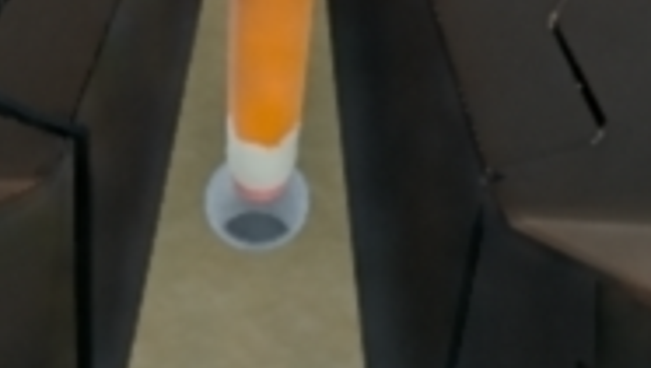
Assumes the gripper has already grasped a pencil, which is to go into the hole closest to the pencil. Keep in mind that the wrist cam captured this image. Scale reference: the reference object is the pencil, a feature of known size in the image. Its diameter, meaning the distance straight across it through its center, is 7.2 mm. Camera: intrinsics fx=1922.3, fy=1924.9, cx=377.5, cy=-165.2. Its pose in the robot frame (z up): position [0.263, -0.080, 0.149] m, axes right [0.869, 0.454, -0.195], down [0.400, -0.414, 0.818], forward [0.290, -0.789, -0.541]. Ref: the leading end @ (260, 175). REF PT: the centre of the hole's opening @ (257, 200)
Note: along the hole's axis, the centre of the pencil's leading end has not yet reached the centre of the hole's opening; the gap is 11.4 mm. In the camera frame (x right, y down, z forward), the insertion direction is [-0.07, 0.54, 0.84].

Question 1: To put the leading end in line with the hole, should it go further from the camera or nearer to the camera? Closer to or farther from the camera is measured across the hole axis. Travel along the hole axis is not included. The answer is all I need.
further

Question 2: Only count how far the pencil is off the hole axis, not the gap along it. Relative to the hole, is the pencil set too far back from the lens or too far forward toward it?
Too far forward toward the lens, 1.7 mm.

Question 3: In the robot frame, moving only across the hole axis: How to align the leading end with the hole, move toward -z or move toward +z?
-z

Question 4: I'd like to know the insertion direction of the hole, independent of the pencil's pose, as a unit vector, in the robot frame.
[0.40, -0.92, 0.00]

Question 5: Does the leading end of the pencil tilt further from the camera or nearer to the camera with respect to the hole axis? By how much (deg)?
further, 4°

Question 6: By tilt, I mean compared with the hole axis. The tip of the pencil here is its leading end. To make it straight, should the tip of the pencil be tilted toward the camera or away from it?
The tip should be tilted 4° toward the camera.

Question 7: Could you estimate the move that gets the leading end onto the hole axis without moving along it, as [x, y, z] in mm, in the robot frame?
[-0.5, -0.2, -1.6]

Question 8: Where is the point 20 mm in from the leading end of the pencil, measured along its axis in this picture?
(264, 111)

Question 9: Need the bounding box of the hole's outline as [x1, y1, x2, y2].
[210, 157, 303, 244]

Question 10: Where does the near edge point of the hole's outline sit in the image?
(254, 244)

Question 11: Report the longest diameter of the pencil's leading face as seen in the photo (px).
57 px

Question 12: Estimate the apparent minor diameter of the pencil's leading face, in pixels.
55 px

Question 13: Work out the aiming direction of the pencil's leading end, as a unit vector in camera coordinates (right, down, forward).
[-0.07, 0.47, 0.88]

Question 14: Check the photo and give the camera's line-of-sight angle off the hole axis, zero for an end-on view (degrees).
22°

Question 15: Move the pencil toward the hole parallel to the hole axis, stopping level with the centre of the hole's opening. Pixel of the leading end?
(258, 214)

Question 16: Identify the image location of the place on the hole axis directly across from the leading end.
(258, 160)

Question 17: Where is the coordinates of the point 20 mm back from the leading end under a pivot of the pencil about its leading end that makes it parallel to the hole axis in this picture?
(264, 96)
